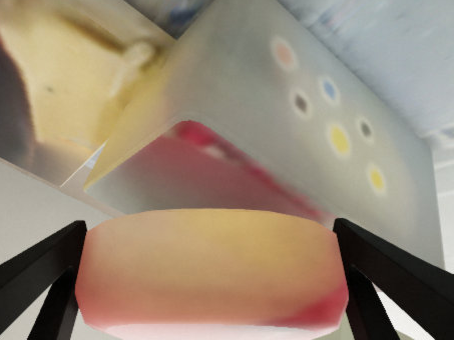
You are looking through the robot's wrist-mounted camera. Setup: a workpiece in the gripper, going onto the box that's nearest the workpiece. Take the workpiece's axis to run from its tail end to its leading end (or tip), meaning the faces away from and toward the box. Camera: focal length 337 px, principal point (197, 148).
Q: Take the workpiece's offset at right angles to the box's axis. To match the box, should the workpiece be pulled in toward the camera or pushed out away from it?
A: Pulled in

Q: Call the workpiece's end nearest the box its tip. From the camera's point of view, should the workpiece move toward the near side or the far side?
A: Toward the near side.

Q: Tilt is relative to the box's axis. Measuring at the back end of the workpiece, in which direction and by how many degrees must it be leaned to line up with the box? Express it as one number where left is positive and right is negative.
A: +15°

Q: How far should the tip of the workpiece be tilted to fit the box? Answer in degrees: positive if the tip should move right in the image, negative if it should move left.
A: +15°

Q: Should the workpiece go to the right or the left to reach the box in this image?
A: The right

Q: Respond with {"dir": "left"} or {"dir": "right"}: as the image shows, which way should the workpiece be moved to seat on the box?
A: {"dir": "right"}

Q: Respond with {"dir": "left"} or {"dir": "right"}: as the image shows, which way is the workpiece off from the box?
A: {"dir": "left"}
